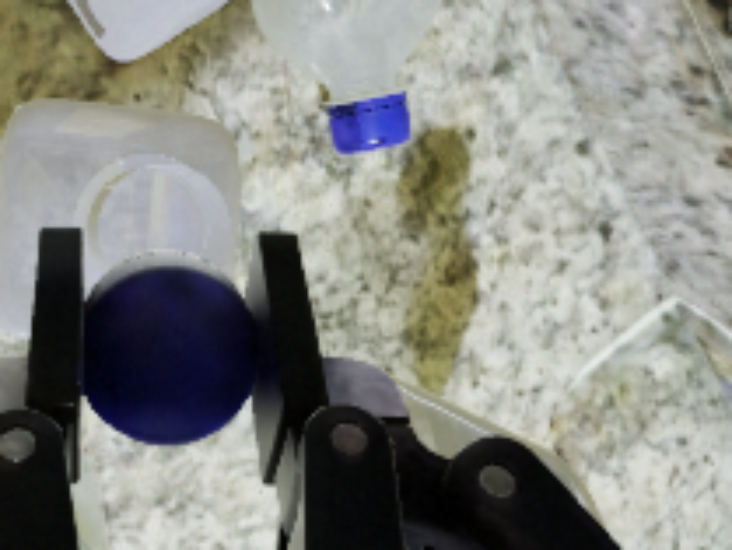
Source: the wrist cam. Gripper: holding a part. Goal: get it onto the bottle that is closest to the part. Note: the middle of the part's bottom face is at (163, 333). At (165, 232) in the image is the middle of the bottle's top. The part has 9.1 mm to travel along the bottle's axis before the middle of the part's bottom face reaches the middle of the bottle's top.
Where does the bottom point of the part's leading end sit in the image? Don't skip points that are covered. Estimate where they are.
(163, 414)
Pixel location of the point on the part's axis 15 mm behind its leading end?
(168, 357)
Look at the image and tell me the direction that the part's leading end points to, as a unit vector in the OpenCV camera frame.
[-0.08, -0.17, 0.98]
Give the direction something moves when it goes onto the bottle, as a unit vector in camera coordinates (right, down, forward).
[-0.25, -0.07, 0.97]
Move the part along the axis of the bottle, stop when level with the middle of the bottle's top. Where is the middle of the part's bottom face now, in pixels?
(153, 325)
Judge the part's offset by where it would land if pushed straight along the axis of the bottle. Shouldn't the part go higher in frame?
Yes
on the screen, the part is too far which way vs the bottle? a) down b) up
a
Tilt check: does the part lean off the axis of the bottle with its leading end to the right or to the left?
Right
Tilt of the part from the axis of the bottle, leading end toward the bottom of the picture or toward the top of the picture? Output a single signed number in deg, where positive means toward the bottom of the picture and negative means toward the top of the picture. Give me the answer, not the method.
-5
